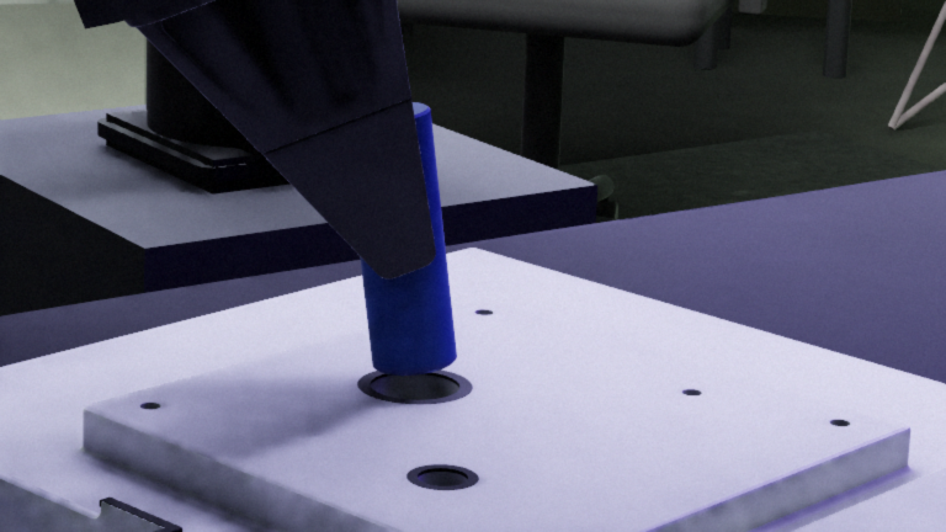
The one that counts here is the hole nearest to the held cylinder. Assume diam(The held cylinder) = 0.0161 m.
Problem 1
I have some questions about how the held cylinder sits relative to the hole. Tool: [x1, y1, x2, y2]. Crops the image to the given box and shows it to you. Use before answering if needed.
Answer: [310, 240, 530, 460]
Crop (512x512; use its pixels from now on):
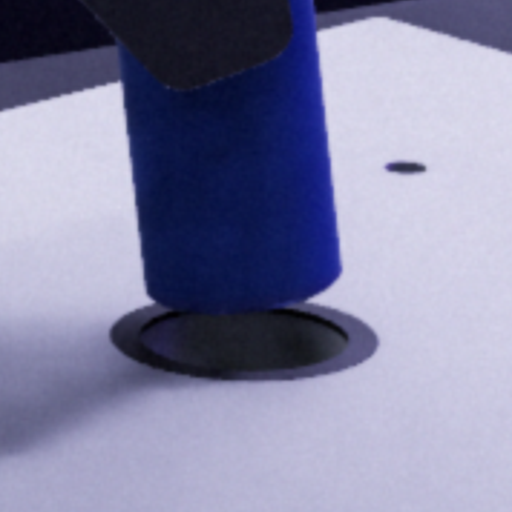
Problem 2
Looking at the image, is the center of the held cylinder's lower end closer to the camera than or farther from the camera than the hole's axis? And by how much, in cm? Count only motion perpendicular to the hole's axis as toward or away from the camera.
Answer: 0.00 cm
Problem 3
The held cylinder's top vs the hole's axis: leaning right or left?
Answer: Left
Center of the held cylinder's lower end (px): [244, 285]
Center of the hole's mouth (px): [244, 337]
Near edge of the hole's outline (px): [243, 371]
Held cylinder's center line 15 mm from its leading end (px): [224, 110]
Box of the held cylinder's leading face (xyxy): [146, 254, 342, 317]
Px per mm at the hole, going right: 12.3
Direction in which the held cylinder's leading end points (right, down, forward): [0.10, 0.96, 0.27]
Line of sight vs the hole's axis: 71°
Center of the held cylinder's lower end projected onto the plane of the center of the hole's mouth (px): [242, 337]
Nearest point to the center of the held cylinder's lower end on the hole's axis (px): [245, 285]
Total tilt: 8°
